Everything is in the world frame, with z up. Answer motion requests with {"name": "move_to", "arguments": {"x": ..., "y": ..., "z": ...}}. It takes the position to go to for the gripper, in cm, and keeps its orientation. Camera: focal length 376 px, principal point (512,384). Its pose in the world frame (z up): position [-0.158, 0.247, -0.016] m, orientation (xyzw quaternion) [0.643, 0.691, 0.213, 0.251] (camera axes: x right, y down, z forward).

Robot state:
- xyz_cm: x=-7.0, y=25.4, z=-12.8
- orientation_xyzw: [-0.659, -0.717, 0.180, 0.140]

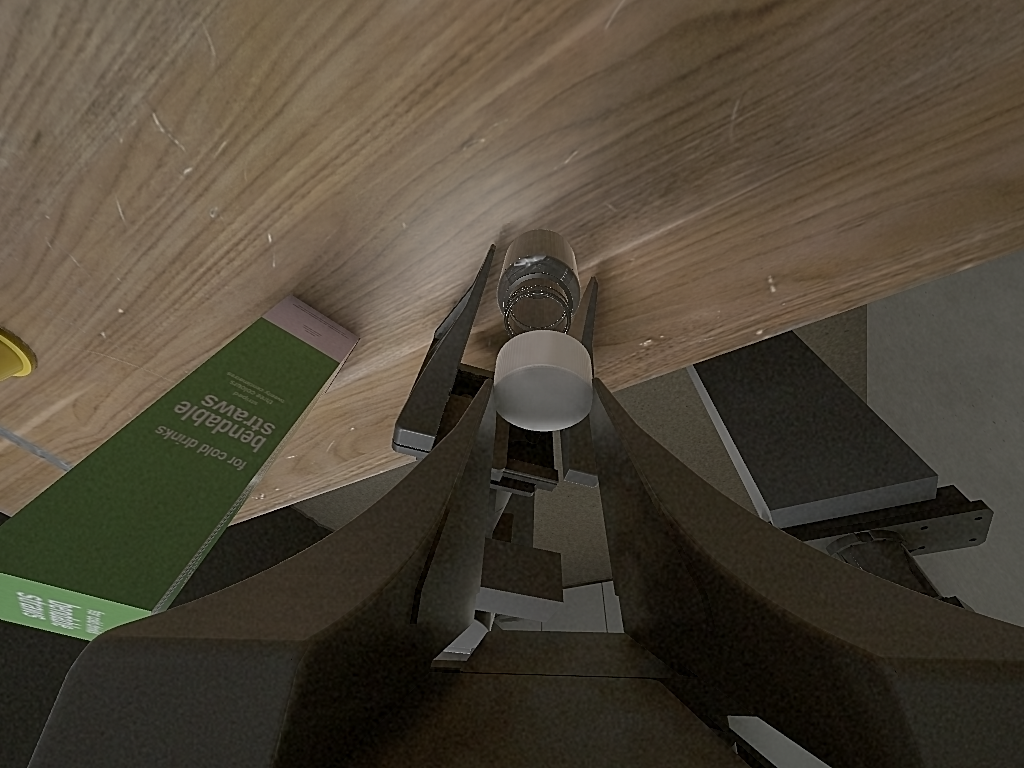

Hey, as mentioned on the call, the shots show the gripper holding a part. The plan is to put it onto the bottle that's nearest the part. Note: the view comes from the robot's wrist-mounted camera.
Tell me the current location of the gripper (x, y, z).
x=-7.0, y=25.4, z=-12.8
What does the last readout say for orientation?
[-0.659, -0.717, 0.180, 0.140]
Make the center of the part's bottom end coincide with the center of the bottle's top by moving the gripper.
{"name": "move_to", "arguments": {"x": -6.5, "y": 25.1, "z": -17.1}}
